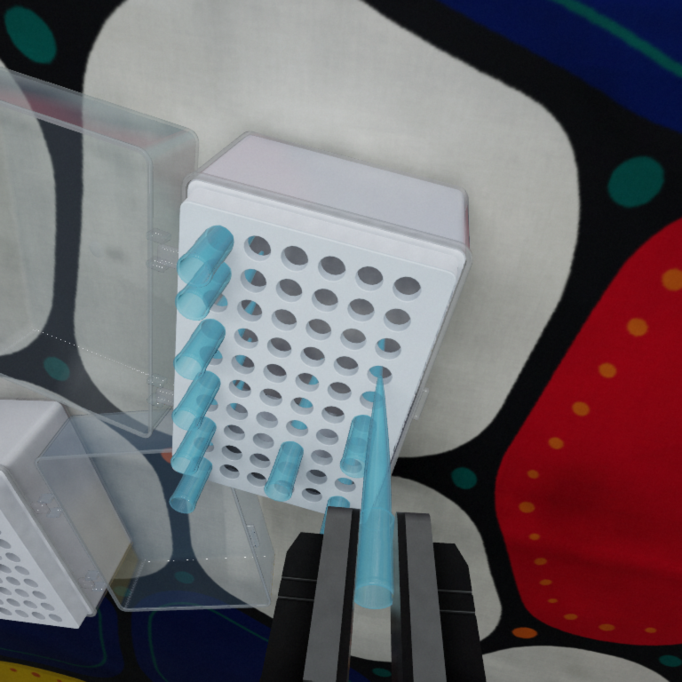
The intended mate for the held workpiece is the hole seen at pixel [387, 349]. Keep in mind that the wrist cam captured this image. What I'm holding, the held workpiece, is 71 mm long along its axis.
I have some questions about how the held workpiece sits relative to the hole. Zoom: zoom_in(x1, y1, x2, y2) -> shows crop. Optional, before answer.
zoom_in(300, 310, 470, 480)
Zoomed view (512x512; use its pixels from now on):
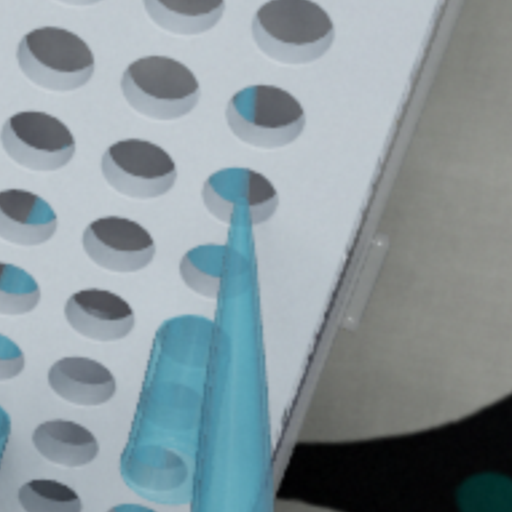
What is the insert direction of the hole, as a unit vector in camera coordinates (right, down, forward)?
[0.18, -0.57, 0.80]
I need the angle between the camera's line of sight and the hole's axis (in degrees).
36 degrees
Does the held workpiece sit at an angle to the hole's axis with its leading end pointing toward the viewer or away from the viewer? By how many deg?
Away, 1 degree
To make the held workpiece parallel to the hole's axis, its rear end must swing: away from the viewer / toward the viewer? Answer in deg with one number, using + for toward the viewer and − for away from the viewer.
-1
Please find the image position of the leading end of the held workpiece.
[241, 202]
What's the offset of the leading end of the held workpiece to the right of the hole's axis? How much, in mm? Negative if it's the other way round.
-0.6
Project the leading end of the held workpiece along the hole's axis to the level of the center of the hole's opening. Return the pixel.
[243, 192]
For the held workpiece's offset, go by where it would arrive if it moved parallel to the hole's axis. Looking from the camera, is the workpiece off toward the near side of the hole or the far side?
Far side
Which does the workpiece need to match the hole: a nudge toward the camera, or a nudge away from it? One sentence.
It needs a nudge toward the camera.
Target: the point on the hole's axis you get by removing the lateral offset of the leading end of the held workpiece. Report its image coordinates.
[262, 128]
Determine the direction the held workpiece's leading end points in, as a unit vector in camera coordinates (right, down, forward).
[0.07, -0.57, 0.82]
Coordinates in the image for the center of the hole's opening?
[264, 118]
